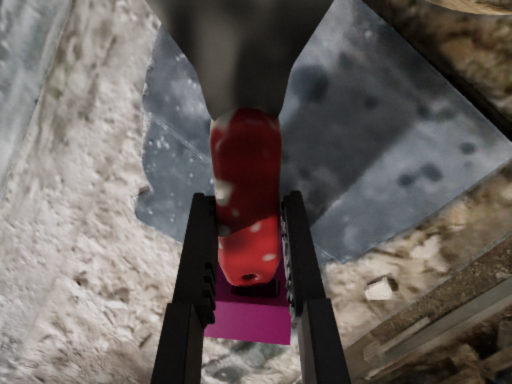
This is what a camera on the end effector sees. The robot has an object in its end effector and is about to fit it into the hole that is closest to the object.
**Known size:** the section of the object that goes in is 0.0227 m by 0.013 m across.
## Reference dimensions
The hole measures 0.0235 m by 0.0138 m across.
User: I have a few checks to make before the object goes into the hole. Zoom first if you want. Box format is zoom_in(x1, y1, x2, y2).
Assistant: zoom_in(130, 60, 390, 320)
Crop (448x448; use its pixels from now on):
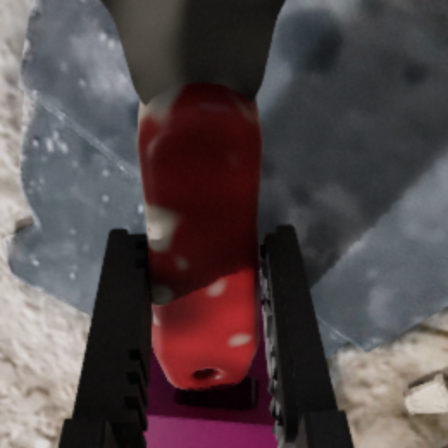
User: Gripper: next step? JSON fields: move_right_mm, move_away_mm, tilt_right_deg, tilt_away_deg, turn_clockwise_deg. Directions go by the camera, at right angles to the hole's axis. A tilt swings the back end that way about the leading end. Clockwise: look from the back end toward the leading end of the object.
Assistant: {"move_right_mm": 2.9, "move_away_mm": -3.3, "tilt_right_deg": 0, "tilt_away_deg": 28, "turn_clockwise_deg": 11}
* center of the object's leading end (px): (206, 370)
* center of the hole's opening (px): (217, 390)
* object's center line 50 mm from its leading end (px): (203, 278)
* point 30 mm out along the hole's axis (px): (215, 300)
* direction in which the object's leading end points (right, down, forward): [0.00, 0.60, 0.80]
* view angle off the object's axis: 22°
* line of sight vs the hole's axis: 48°
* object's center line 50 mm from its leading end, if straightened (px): (201, 209)
